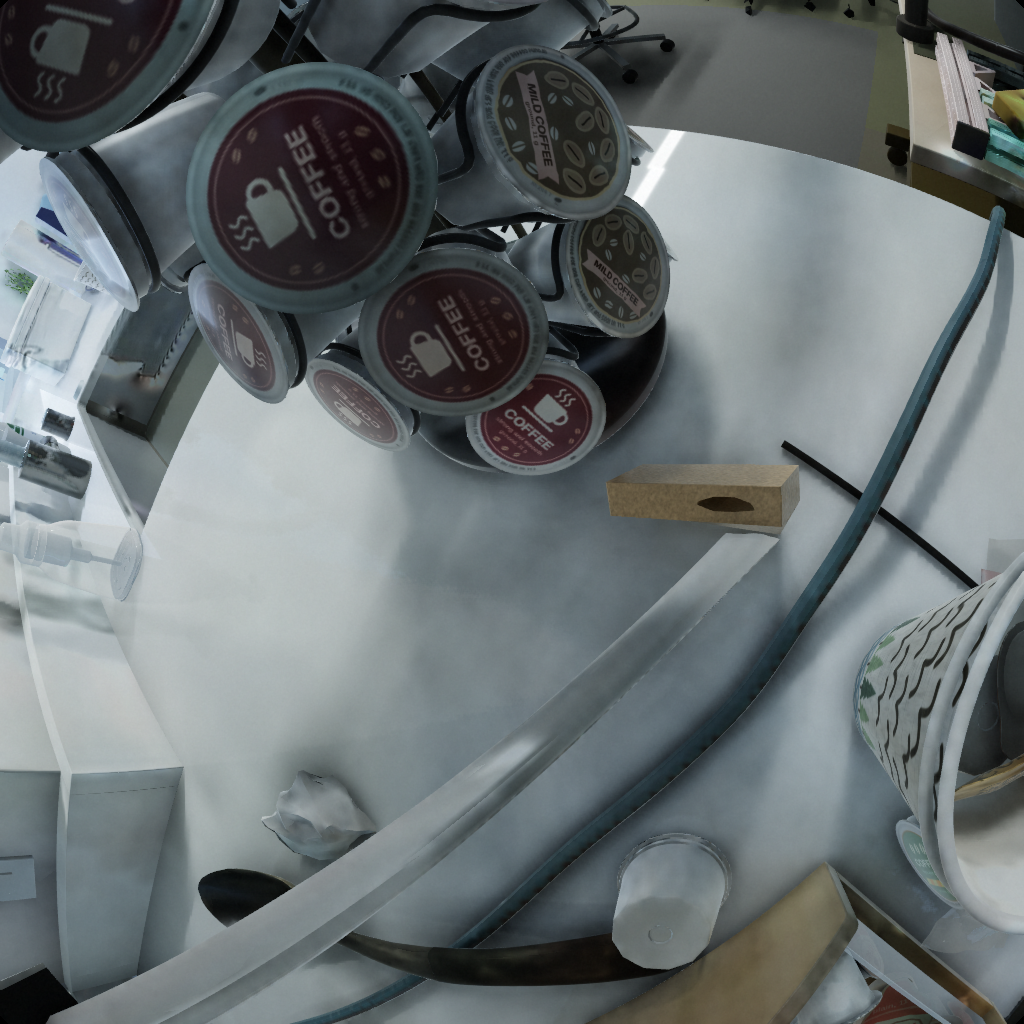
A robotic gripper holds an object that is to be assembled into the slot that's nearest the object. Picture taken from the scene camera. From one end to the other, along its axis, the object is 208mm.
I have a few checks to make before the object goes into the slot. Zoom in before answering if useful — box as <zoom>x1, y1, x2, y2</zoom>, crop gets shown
<zoom>620, 460, 820, 660</zoom>
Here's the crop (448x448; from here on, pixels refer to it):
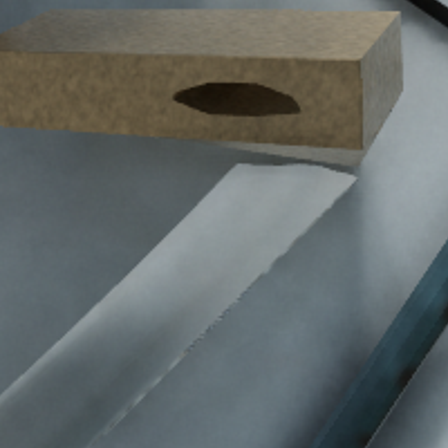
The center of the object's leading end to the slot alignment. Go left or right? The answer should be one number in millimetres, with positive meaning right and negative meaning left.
-10.5
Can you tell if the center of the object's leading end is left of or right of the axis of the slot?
Right
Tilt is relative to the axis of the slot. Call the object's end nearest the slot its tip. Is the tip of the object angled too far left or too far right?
Too far left
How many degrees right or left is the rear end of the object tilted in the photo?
3° right.
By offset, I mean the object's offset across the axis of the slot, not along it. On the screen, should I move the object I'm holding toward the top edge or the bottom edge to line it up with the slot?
top
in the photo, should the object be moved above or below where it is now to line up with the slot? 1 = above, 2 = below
1
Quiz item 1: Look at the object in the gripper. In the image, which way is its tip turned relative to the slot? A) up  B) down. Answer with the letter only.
B
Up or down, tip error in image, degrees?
Down 3°
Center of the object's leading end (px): (297, 168)
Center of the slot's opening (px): (235, 98)
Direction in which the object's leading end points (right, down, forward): [0.64, -0.27, 0.72]
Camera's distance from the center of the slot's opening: 14.4 cm
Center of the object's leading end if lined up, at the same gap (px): (229, 104)
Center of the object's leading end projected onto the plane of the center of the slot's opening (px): (302, 161)
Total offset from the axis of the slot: 11.8 mm
